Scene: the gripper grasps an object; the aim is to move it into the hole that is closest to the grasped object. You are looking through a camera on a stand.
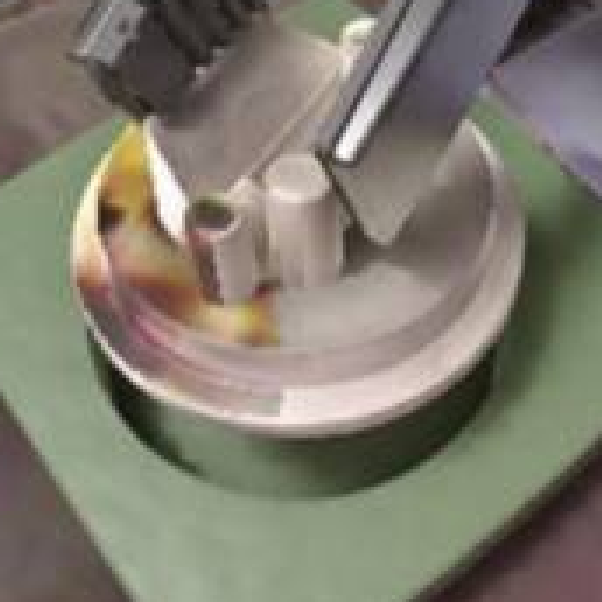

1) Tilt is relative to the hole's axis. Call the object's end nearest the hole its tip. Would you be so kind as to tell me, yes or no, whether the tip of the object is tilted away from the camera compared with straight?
No

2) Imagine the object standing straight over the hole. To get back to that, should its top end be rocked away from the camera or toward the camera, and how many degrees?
Toward the camera, 4 degrees.
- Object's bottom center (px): (297, 234)
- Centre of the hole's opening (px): (297, 290)
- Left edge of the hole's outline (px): (86, 302)
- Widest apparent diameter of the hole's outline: 426 px
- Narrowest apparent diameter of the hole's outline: 373 px
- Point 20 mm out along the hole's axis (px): (292, 218)
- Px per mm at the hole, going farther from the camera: 5.3
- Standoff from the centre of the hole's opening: 14.5 mm
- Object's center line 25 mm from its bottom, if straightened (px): (288, 123)
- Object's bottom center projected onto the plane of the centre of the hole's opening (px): (300, 285)
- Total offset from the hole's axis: 1.0 mm
